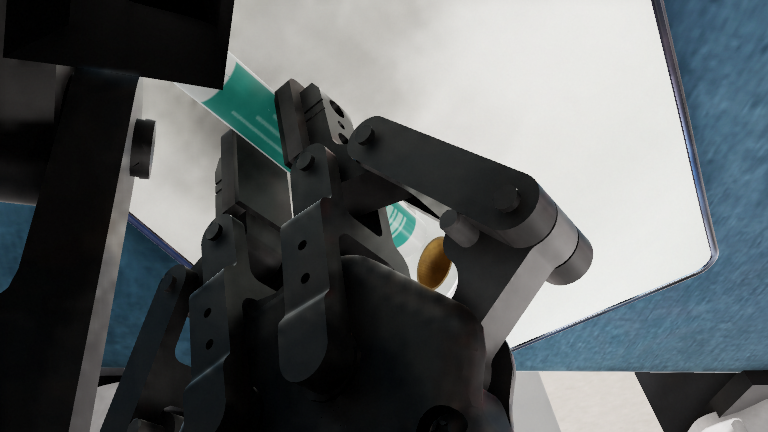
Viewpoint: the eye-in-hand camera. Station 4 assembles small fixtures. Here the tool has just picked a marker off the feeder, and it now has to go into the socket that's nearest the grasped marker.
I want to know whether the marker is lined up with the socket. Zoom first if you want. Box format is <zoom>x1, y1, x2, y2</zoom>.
<zoom>350, 180, 490, 320</zoom>
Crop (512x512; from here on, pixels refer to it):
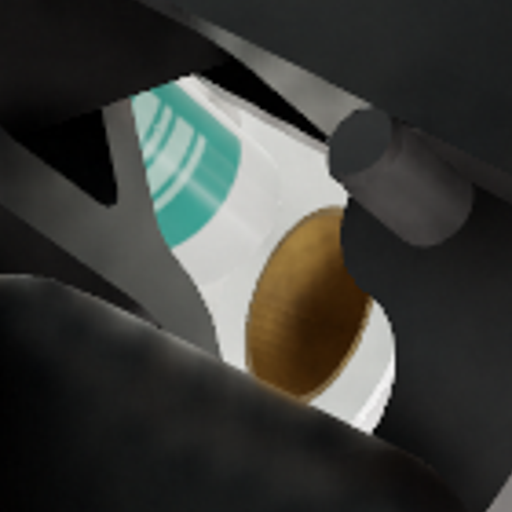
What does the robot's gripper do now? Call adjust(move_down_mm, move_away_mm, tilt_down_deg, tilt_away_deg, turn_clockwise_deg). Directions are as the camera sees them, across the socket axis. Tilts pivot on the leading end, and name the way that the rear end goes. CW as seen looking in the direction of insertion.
adjust(5.2, -5.0, 14, 11, 0)
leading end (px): [215, 217]
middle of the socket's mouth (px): [308, 306]
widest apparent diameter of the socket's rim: 192 px
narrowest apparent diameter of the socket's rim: 108 px
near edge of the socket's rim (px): [360, 326]
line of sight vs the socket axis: 56°
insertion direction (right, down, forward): [0.82, 0.32, 0.48]
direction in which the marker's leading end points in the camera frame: [0.61, 0.51, 0.61]
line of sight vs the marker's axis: 49°
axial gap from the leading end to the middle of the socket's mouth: 11 mm
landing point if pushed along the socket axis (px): [300, 249]
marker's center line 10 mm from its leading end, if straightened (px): [136, 186]
